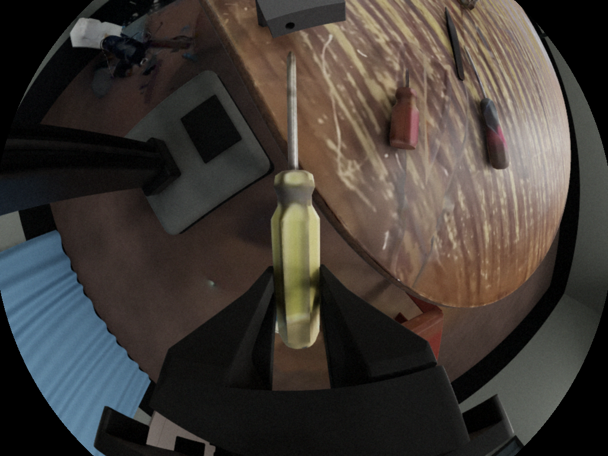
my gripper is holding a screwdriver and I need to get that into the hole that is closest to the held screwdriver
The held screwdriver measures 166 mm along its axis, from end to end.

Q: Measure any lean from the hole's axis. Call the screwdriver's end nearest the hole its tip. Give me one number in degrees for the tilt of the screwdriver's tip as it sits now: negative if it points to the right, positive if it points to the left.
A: -17°

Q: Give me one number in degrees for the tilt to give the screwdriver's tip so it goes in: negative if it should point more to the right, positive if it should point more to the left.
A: +17°

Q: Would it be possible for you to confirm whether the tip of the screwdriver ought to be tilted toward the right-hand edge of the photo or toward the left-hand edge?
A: It ought to be tilted toward the left-hand edge.

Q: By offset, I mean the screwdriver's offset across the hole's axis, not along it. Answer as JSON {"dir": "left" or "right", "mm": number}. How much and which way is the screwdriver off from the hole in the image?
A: {"dir": "left", "mm": 5.9}

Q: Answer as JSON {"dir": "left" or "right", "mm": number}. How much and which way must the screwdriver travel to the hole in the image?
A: {"dir": "right", "mm": 5.9}

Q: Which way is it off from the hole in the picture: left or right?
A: Left

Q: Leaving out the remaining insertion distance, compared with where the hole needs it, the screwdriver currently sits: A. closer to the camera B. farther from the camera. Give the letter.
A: B

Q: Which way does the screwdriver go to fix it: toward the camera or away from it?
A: Toward the camera, 3.4 mm.

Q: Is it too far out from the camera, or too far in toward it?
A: Too far out from the camera, 3.4 mm.

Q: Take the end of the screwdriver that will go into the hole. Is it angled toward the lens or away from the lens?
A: Toward the lens

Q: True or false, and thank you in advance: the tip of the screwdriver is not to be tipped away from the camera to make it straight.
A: False
